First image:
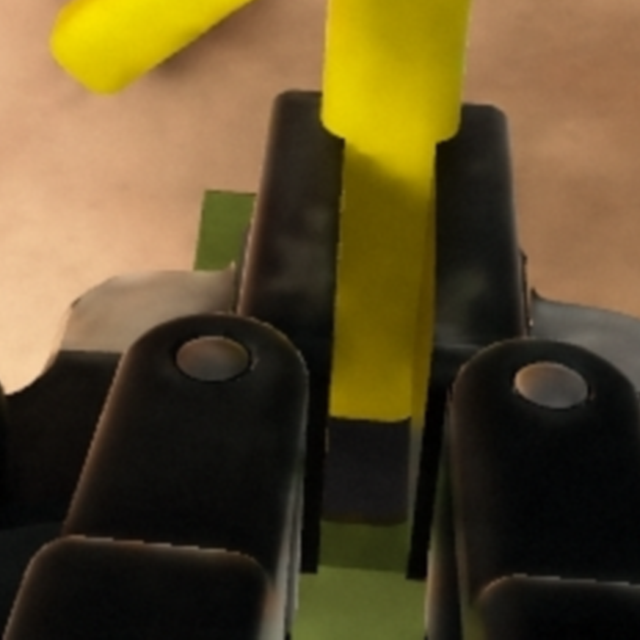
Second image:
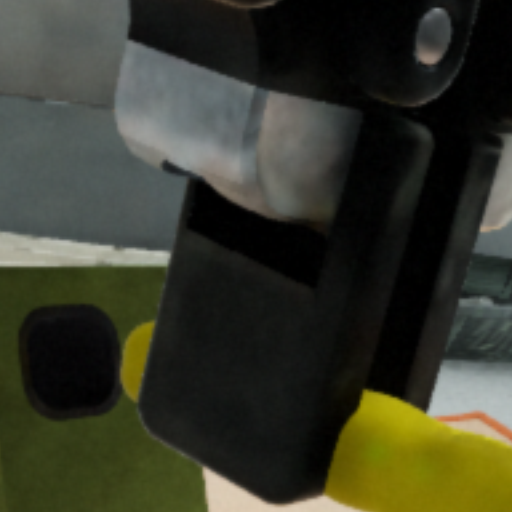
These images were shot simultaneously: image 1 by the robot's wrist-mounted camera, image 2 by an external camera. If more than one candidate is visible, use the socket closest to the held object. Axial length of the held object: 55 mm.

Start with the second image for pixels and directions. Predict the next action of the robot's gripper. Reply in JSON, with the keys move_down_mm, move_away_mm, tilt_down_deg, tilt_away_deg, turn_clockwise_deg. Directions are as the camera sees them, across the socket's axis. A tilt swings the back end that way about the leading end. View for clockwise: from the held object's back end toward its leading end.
{"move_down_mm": -0.1, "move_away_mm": 0.2, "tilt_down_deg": -23, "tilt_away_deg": 1, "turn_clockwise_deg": 0}
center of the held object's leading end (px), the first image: [365, 401]
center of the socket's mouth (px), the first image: [358, 460]
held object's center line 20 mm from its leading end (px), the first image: [380, 224]
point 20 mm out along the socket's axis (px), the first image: [367, 365]
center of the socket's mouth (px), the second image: [73, 361]
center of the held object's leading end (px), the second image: [148, 352]
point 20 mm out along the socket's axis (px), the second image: [197, 345]
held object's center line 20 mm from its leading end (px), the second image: [283, 412]
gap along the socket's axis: 13 mm
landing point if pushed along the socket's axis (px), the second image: [72, 362]
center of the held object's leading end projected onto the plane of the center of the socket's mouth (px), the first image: [360, 459]
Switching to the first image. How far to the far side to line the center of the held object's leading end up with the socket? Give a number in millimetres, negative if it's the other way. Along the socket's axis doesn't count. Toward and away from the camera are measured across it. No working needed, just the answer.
0
